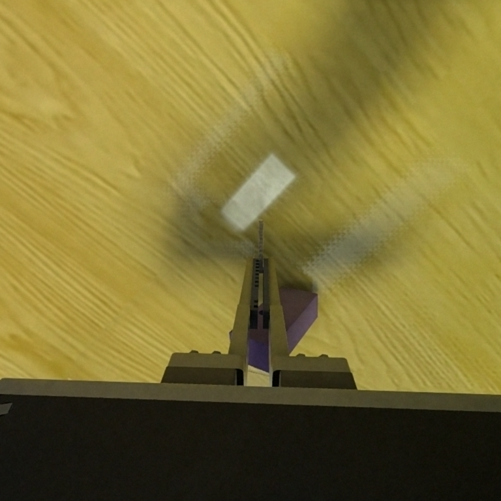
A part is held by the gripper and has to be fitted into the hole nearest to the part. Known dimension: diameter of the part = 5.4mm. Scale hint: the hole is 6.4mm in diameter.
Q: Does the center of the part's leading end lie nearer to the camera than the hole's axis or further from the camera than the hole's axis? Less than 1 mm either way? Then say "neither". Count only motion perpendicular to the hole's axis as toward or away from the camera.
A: Further
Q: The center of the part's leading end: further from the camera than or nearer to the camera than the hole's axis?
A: Further
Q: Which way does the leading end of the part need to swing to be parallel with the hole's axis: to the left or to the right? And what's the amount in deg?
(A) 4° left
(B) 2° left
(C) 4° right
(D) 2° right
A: C
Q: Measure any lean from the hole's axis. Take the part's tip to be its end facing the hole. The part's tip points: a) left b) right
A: a
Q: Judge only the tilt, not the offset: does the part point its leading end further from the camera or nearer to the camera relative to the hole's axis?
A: Further
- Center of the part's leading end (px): [260, 272]
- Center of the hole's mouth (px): [263, 312]
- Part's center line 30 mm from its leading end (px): [260, 229]
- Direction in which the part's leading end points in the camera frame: [0.01, 0.90, 0.43]
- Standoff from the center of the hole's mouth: 0.0280 m
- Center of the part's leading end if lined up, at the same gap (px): [260, 274]
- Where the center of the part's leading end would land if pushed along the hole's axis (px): [262, 309]
